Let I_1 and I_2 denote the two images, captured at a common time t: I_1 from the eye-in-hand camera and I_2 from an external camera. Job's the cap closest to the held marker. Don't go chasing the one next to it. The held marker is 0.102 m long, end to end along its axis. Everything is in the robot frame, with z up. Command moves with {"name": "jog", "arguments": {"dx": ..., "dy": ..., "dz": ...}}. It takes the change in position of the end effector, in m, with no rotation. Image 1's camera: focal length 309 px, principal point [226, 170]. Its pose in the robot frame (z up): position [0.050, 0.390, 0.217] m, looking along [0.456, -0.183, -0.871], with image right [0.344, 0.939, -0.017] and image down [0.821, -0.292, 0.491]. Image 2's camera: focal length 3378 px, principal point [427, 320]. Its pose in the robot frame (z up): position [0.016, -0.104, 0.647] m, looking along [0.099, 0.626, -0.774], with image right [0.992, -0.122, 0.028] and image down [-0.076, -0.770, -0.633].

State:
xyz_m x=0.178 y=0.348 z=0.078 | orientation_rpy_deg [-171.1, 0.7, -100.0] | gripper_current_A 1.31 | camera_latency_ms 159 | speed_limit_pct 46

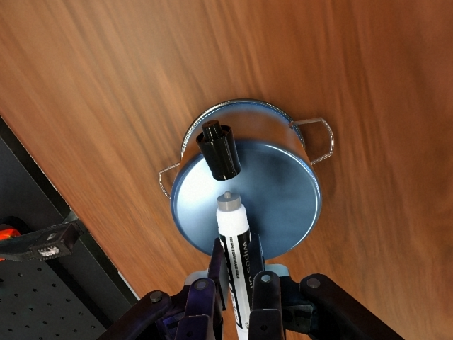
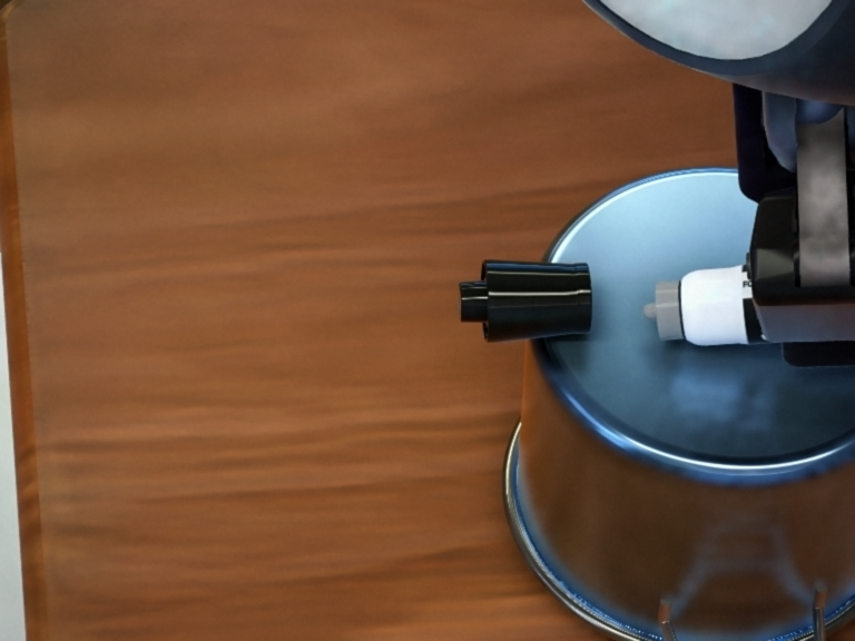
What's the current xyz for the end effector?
x=0.178 y=0.348 z=0.078
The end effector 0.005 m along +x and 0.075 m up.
{"name": "jog", "arguments": {"dx": 0.005, "dy": 0.000, "dz": 0.075}}
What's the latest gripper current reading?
1.31 A
